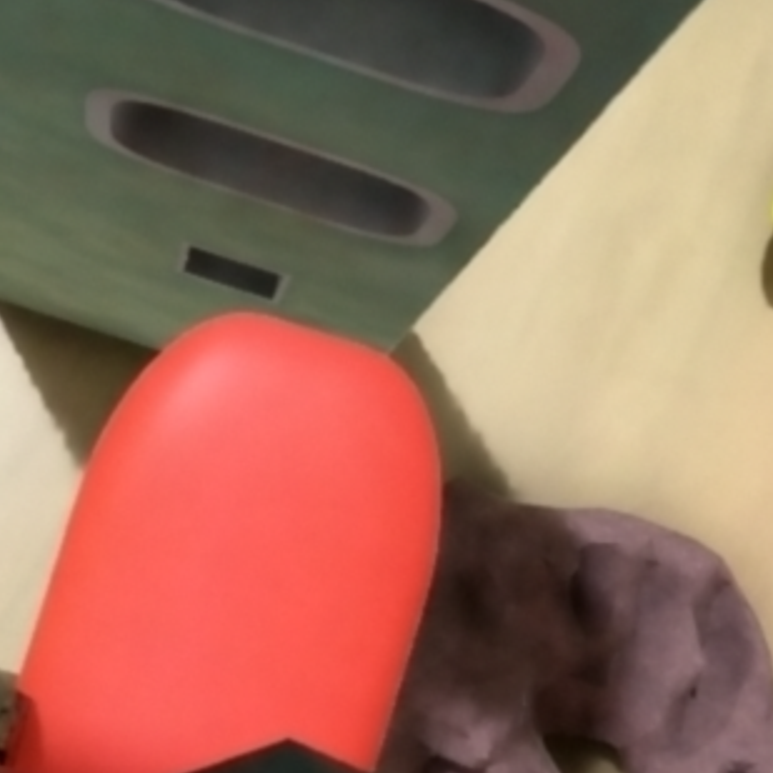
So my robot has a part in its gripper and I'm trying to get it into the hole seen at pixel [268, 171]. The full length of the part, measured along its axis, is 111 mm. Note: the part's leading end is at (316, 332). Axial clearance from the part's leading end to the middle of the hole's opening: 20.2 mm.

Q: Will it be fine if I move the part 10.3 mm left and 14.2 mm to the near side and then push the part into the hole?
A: Not yet. That move goes the wrong way. Swing the part's back end 13° to the near side, pivoting on its leading end. Move the part 10.3 mm left and 14.2 mm to the far side. Then slide it straight in.
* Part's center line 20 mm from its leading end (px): (260, 511)
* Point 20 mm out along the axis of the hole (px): (218, 333)
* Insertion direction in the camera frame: [0.29, -0.95, 0.09]
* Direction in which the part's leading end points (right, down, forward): [0.29, -0.95, -0.14]
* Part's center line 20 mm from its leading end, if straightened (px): (262, 511)
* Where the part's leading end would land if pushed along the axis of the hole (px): (370, 155)
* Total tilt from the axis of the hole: 13°
